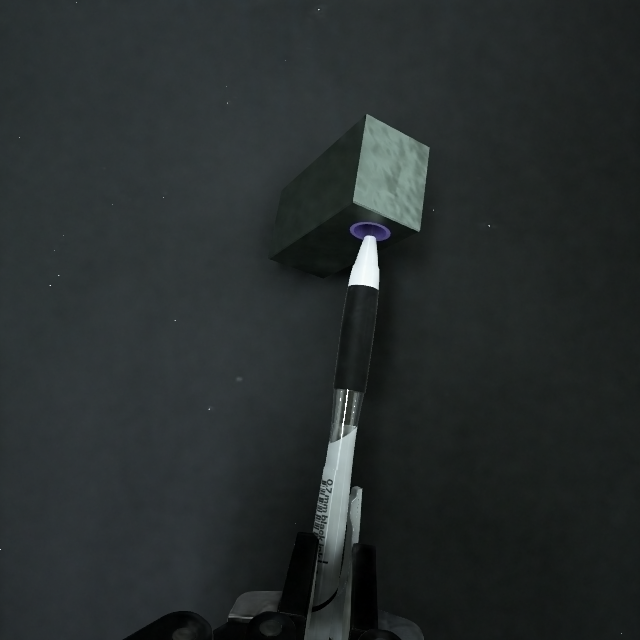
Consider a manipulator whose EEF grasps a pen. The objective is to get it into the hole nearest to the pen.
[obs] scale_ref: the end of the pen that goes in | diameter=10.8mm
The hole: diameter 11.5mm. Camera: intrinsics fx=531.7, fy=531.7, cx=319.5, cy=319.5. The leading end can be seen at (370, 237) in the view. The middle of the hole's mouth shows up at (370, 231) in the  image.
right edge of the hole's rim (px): (386, 234)
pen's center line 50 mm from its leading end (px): (350, 381)
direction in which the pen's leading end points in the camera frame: [0.15, -0.97, 0.19]
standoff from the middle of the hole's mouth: 0.0032 m
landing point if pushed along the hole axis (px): (371, 229)
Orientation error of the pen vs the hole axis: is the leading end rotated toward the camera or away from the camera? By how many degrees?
toward, 5.3°
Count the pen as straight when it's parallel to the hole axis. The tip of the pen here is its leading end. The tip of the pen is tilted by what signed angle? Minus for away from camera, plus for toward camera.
+5.3°
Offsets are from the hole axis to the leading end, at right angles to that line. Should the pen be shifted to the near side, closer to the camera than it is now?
No
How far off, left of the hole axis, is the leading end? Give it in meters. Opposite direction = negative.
-0.0003
